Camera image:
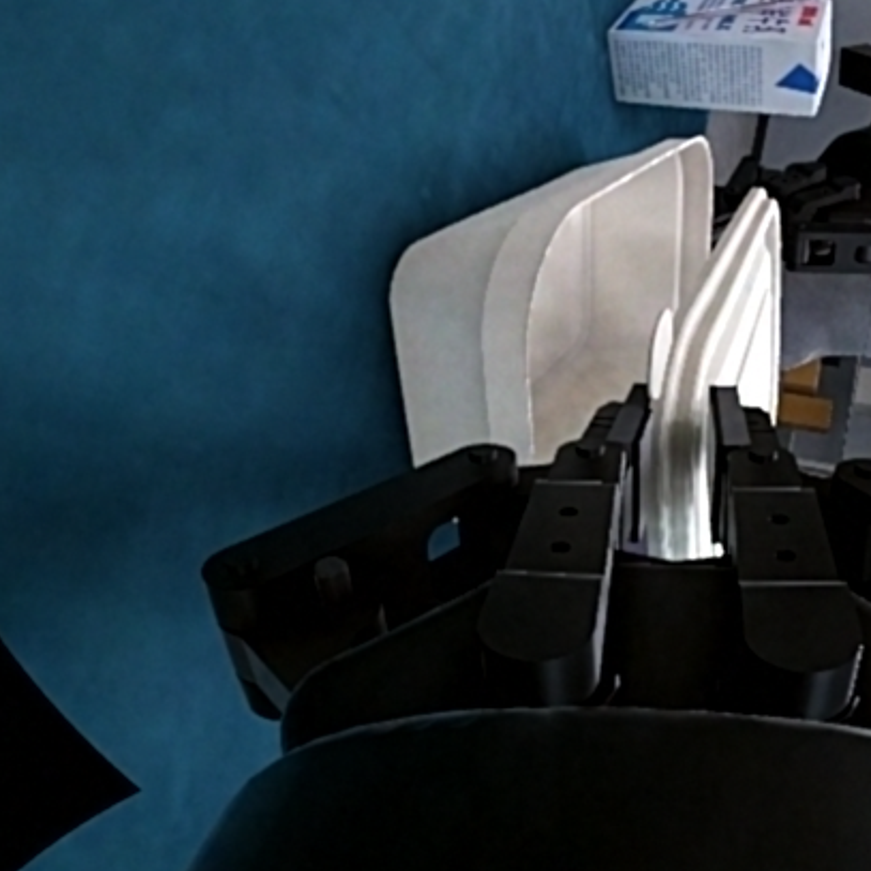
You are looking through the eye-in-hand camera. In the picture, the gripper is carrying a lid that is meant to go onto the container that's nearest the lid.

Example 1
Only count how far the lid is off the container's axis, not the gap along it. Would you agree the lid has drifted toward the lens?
Yes
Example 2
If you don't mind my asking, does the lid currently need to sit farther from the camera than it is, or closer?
farther
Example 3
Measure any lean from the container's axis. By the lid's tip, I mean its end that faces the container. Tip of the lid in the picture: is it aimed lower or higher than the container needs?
lower
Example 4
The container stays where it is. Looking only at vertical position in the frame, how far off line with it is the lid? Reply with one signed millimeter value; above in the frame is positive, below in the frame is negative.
-21.7 mm
